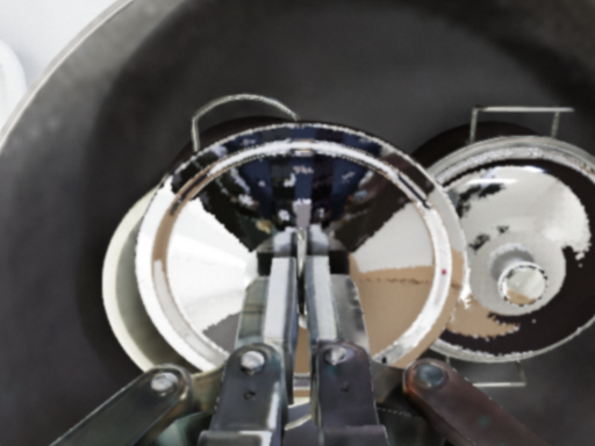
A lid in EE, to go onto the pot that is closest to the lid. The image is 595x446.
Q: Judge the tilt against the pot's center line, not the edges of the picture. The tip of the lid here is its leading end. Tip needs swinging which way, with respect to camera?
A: Away from the camera.
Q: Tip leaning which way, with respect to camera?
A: Toward the camera.
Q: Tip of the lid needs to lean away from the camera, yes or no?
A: Yes
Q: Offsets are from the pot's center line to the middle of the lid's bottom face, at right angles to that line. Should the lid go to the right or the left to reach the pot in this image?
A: The left
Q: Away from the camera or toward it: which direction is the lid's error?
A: Toward the camera.
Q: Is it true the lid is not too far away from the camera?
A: Yes
